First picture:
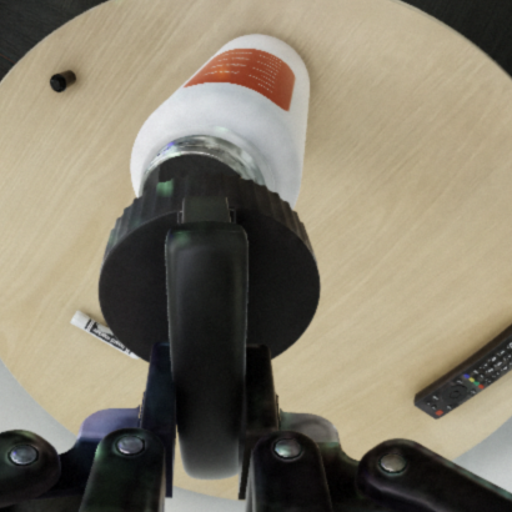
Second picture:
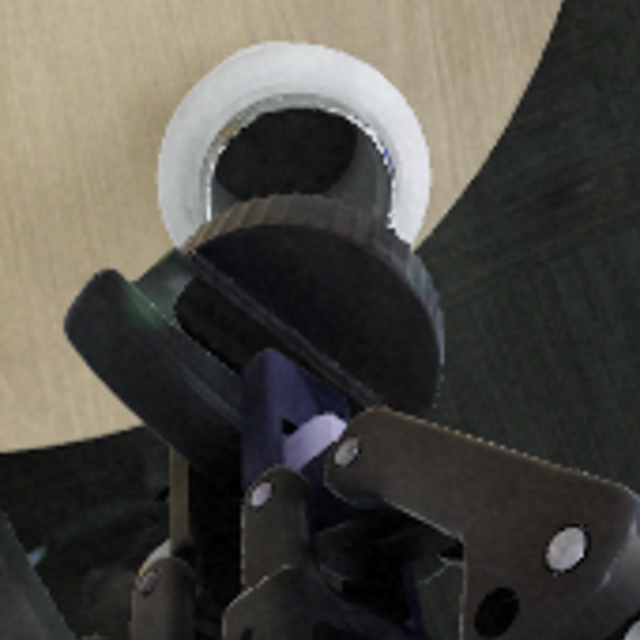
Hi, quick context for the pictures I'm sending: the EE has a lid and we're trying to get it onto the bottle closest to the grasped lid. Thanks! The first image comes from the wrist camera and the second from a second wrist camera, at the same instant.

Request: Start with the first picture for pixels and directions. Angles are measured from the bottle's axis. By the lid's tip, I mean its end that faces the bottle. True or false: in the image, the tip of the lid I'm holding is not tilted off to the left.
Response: False

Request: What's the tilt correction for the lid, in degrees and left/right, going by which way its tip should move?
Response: 13° right

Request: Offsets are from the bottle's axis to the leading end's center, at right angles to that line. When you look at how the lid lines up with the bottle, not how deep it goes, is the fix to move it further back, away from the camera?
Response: Yes

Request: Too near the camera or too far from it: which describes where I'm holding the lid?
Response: Too near the camera.

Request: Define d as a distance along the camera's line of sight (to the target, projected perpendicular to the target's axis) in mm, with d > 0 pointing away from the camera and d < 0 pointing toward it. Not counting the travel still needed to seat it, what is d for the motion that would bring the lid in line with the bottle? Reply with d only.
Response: 18.4

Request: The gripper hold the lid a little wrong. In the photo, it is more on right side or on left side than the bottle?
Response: Right side

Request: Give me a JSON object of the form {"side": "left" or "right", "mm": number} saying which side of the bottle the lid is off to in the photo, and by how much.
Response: {"side": "right", "mm": 13.1}
